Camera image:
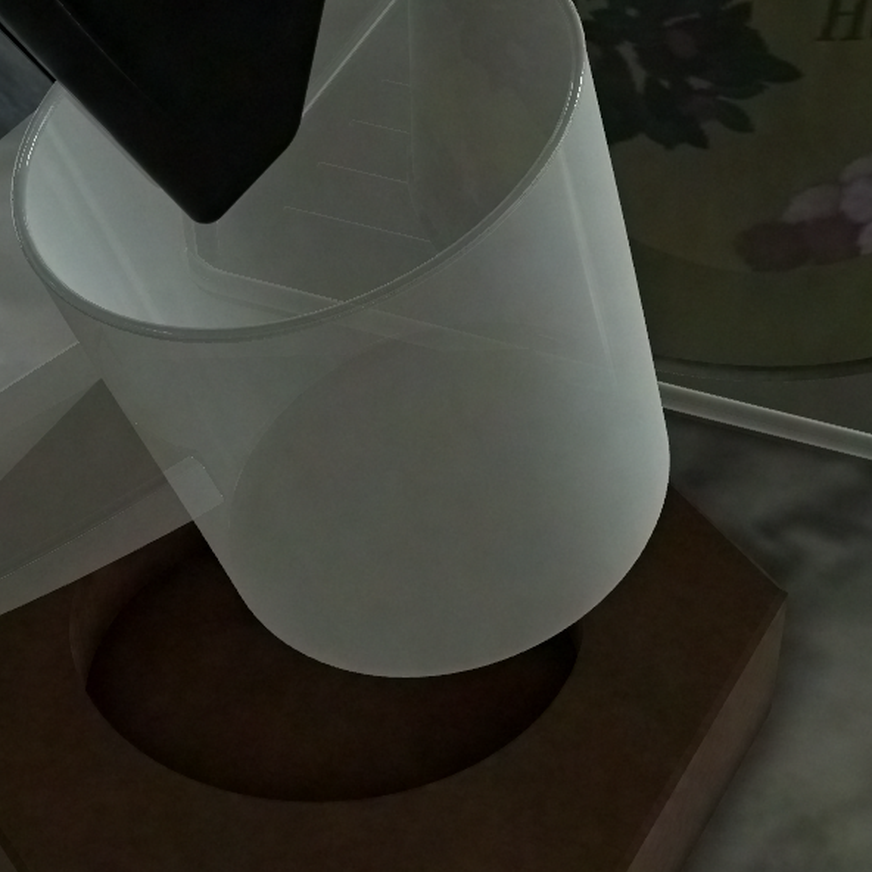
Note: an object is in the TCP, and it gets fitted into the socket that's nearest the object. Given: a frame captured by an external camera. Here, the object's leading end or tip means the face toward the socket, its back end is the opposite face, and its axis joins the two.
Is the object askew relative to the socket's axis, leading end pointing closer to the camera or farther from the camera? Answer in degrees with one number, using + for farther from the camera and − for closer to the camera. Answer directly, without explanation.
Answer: +7
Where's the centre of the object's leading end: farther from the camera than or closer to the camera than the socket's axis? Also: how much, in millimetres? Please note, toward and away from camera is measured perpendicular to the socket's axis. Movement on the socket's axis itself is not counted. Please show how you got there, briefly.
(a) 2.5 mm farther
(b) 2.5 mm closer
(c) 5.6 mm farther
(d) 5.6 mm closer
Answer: Leading end at [447, 496], socket at [329, 605]
Gap along the axis ≈ 8.5 mm
Pushed straight in, it lands at [448, 560]
Its miss has a component of 40.6 px farther from the camera
Scale that way ≈ 7.23 px/mm
Offset = 40.6 / 7.23 = 5.6 mm
So: c
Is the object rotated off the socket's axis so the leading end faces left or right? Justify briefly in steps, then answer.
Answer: Leading end at [447, 496]
30 mm back along its center line: [361, 276]
If it were straight, that would be at [444, 237]
The difference has a component of 84.4 px left
At about 11.77 px/mm, that's 84.4 / 11.77 = 7.2 mm
Its back end leans asin(7.2 / 30) = 14° that way, so its leading end points right
So: Right
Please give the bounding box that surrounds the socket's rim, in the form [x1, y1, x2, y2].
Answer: [70, 437, 585, 802]
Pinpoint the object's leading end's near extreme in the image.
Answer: [465, 680]
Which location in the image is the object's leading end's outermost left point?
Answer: [229, 538]
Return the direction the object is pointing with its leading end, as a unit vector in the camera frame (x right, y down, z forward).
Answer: [0.21, 0.54, 0.81]
